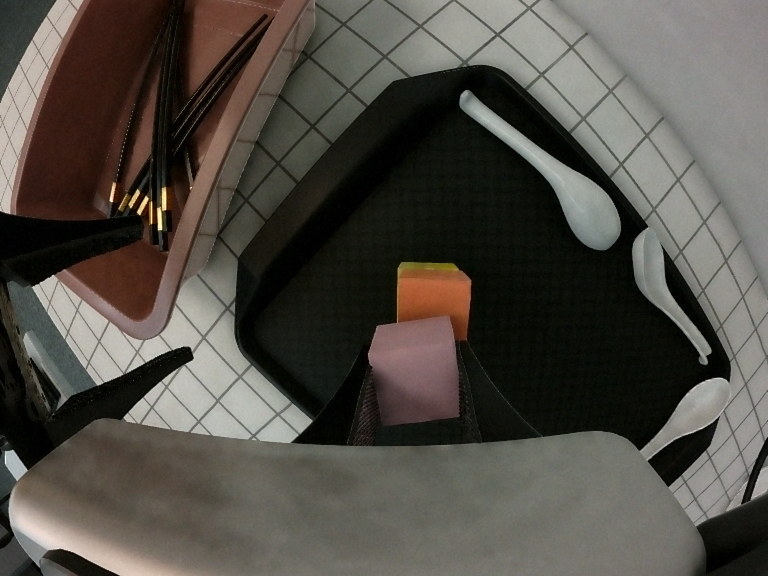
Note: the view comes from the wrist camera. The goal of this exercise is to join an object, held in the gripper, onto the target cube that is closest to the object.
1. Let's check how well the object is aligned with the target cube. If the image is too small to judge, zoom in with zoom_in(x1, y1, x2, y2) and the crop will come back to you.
zoom_in(260, 190, 520, 450)
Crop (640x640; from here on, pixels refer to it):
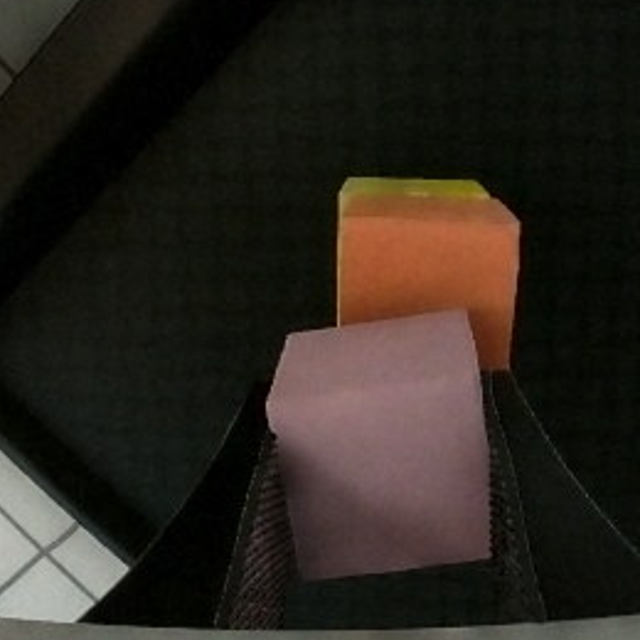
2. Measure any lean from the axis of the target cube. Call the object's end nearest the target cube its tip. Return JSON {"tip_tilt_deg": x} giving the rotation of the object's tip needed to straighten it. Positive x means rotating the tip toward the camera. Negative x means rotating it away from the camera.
{"tip_tilt_deg": -4}
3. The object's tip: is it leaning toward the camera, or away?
toward
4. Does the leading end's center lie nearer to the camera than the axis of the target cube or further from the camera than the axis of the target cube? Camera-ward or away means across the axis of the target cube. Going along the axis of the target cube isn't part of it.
further
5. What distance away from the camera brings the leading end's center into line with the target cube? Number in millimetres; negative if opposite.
-18
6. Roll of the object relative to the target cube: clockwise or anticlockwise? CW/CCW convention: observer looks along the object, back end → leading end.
anticlockwise
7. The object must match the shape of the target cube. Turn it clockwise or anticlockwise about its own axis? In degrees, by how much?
11° clockwise
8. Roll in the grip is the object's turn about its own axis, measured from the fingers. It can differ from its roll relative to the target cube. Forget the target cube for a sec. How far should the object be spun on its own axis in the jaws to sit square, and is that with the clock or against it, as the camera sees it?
6 degrees with the clock
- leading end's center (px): (388, 402)
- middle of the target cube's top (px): (427, 307)
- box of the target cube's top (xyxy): [336, 215, 521, 395]
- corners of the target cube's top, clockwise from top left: (340, 215), (521, 220), (510, 395), (336, 389)
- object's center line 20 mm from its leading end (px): (388, 447)
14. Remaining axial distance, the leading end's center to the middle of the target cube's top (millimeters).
Can't tell exactly from nearly end-on: about 0 to 9 mm. A side view would help.
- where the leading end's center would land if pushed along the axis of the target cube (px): (388, 395)
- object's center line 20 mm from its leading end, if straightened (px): (386, 440)
